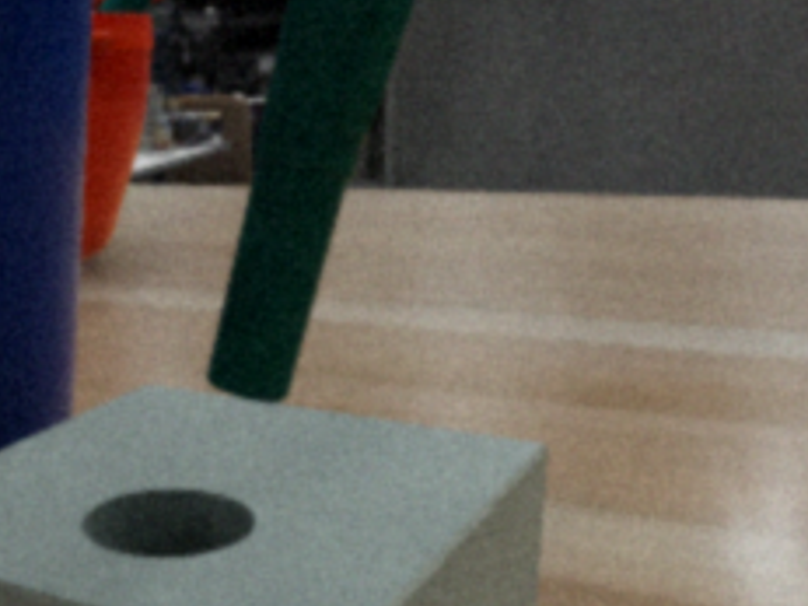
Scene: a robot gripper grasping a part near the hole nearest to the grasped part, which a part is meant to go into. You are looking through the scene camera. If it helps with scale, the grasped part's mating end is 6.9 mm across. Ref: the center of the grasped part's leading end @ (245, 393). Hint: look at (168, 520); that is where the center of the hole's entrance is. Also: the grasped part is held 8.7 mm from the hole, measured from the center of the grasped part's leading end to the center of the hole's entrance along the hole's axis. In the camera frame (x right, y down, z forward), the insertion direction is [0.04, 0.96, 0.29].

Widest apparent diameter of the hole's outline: 172 px
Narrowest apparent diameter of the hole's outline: 68 px
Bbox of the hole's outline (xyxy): [82, 489, 254, 557]
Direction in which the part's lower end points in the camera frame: [-0.23, 0.95, 0.21]
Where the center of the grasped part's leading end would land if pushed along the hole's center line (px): (246, 507)

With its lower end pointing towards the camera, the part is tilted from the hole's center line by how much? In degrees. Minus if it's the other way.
6

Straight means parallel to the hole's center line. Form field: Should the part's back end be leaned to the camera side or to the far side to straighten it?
The back end should be leaned 6° to the camera side.

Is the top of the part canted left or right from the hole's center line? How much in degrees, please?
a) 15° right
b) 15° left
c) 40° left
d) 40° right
a

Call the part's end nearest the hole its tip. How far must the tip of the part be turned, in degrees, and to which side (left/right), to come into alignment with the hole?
15 degrees, right

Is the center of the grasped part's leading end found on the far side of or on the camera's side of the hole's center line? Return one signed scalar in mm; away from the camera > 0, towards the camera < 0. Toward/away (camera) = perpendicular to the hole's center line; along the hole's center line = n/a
2

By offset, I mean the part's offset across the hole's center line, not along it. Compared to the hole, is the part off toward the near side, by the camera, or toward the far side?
Toward the far side, 2 mm.
